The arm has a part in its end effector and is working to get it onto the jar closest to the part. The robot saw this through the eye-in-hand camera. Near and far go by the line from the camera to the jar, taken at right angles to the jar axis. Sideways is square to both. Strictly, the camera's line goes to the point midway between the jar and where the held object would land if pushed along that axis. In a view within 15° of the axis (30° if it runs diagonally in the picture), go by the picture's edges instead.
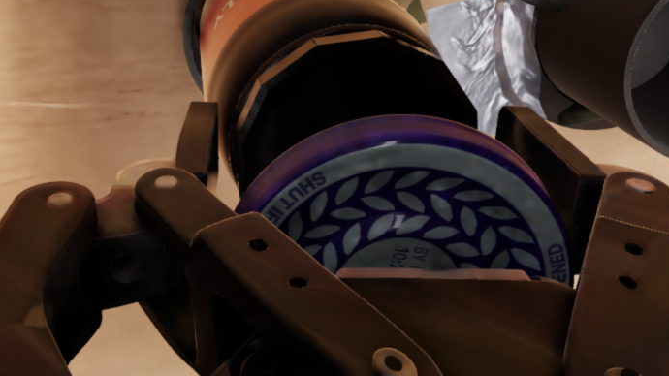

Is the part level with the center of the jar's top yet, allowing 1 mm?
no
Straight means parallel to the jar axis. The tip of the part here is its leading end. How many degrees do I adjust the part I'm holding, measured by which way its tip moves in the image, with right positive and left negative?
-6°
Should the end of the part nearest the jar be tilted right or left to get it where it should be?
left
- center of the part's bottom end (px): (389, 268)
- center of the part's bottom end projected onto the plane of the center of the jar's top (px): (352, 196)
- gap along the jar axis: 28.6 mm
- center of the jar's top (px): (360, 158)
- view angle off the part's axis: 39°
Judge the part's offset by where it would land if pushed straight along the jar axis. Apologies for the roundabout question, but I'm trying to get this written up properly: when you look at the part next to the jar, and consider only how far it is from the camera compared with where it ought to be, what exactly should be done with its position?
Move it closer to the camera
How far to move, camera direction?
8.0 mm toward the camera.
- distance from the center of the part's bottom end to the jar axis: 9.9 mm
